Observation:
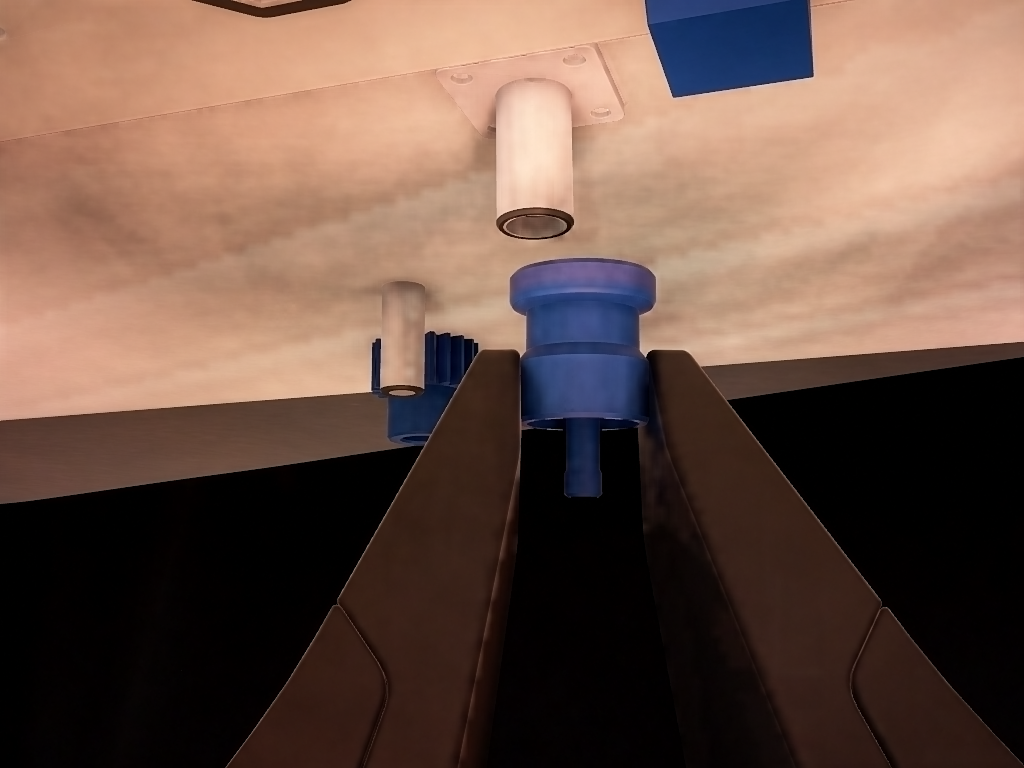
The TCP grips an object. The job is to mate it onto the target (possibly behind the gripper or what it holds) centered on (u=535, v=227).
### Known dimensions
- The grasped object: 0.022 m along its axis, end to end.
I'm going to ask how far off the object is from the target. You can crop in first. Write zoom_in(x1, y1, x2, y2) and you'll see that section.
zoom_in(290, 50, 830, 590)
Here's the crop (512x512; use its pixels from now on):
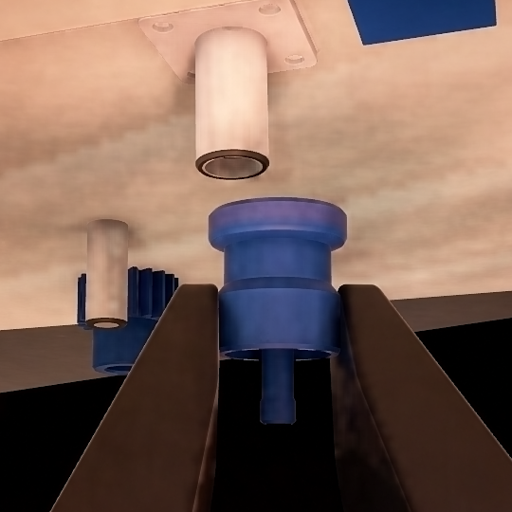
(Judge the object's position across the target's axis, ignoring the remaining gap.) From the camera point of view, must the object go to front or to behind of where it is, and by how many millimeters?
To behind, 7.7 mm
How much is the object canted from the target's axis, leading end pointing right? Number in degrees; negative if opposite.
+1
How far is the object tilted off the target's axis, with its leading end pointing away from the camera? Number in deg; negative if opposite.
-5
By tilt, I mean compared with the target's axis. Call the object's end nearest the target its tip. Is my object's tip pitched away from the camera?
No.
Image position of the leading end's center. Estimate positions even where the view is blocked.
(277, 213)
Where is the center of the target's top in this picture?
(232, 167)
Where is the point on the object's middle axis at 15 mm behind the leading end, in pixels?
(277, 356)
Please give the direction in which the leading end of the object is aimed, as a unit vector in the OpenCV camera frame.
[0.01, -0.99, 0.14]
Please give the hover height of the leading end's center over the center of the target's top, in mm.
8.2
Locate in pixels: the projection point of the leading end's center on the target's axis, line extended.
(233, 236)
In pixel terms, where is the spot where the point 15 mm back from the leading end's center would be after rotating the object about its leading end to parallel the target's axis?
(280, 355)
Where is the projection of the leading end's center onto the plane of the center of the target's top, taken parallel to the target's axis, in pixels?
(275, 140)
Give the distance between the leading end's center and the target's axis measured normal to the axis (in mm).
9.1
